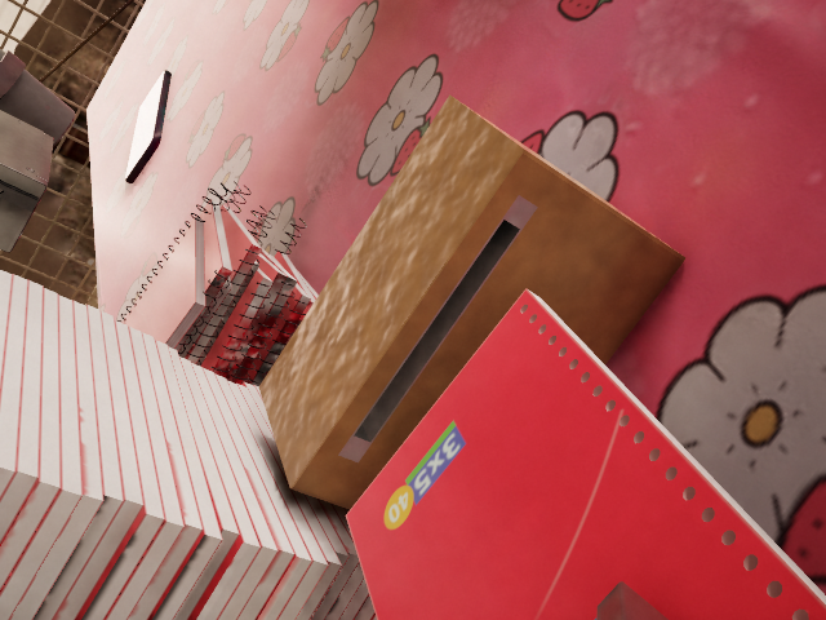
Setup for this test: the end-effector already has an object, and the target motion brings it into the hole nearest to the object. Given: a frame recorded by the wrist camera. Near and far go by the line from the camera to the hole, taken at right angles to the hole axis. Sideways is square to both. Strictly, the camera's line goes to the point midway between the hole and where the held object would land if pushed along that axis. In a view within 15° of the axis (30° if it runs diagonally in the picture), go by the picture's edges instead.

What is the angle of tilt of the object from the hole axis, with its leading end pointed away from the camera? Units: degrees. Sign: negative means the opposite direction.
5
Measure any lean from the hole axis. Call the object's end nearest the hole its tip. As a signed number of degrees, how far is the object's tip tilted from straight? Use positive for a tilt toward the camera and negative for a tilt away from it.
-5°
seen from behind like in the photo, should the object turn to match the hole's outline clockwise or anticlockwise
anticlockwise
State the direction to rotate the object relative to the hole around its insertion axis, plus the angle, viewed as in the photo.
counterclockwise, 4°
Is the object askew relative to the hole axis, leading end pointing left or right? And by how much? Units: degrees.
1° right
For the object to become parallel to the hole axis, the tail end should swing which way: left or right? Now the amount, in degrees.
1° right
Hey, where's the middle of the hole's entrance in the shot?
x=434, y=335
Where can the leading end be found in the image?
x=441, y=410
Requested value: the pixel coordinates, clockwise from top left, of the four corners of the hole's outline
x=504, y=219, x=520, y=229, x=370, y=442, x=353, y=435
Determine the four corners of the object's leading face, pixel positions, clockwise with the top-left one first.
x=526, y=288, x=541, y=298, x=361, y=523, x=345, y=515
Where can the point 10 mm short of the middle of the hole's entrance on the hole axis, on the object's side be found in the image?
x=445, y=351
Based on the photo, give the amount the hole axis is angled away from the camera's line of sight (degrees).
35
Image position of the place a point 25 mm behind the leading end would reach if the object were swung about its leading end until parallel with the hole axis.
x=474, y=465
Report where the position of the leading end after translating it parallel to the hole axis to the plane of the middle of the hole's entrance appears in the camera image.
x=404, y=351
